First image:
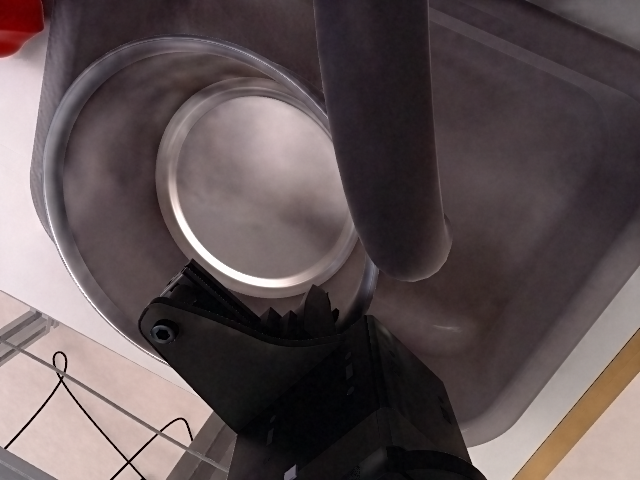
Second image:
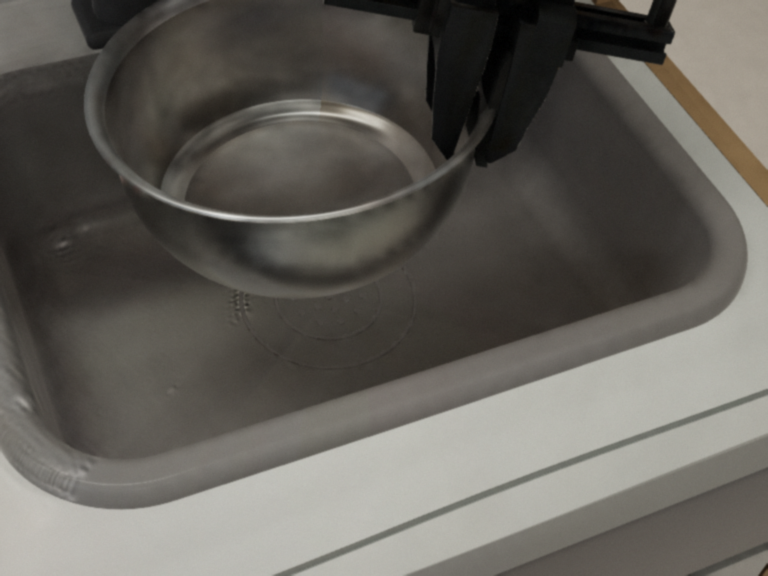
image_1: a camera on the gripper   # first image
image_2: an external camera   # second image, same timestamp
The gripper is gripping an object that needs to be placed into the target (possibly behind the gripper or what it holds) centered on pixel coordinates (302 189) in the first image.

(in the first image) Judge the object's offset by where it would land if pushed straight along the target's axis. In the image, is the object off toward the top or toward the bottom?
Bottom

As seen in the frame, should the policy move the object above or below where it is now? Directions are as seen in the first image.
Above

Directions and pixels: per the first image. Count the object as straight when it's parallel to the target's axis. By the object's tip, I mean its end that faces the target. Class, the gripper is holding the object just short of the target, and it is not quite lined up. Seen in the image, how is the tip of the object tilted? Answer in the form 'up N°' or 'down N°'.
down 3.2°

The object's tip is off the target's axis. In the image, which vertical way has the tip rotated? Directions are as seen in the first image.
Down

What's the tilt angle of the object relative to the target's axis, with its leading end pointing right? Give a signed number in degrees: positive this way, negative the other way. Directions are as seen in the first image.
+1.7

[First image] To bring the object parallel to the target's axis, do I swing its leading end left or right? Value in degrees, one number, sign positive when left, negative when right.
+1.7
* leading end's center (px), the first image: x=259, y=191
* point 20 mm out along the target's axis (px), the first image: x=285, y=204
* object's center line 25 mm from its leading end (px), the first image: x=231, y=207
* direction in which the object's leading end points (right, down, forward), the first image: [0.30, -0.30, 0.90]
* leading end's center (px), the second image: x=301, y=200
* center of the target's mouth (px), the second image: x=335, y=180
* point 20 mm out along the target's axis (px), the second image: x=337, y=136
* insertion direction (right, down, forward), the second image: [-0.07, 0.63, 0.77]
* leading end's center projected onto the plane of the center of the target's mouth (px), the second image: x=301, y=208
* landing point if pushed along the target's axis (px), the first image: x=262, y=189
